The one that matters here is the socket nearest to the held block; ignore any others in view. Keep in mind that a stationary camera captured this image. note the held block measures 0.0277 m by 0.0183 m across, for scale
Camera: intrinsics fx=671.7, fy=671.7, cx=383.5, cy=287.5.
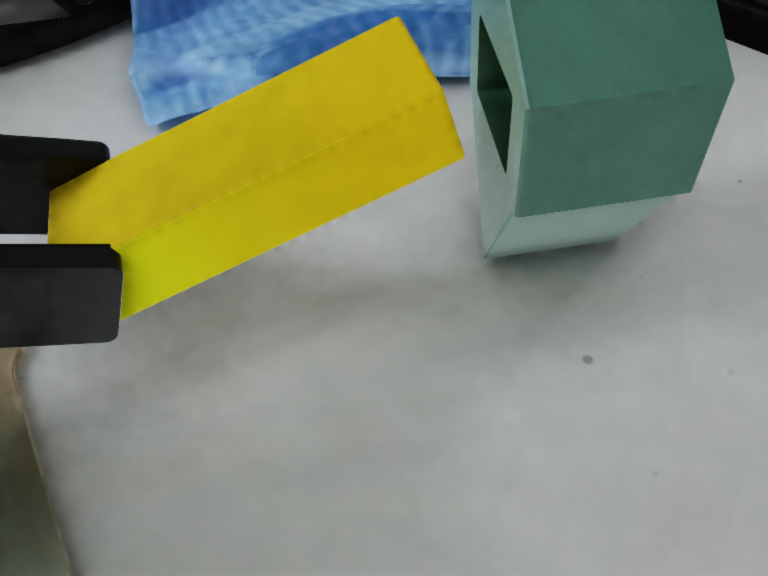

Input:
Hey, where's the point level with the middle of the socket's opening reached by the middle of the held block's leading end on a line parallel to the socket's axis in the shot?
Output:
(492, 76)
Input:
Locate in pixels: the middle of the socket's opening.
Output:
(492, 93)
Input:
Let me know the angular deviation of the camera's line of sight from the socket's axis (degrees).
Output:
78 degrees
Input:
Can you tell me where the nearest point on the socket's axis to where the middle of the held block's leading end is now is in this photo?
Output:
(433, 102)
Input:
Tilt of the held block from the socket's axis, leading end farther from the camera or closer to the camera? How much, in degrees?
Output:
Closer, 1 degree
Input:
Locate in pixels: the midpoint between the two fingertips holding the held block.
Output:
(112, 239)
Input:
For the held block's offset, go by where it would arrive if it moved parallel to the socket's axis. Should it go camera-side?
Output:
No.
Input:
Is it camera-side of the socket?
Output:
Yes.
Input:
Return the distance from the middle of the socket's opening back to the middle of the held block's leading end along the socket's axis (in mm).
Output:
12 mm
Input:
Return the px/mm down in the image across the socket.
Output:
5.1
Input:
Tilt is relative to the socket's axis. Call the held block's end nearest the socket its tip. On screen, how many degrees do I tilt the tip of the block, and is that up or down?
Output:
17°, down
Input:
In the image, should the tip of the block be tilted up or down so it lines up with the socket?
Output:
down
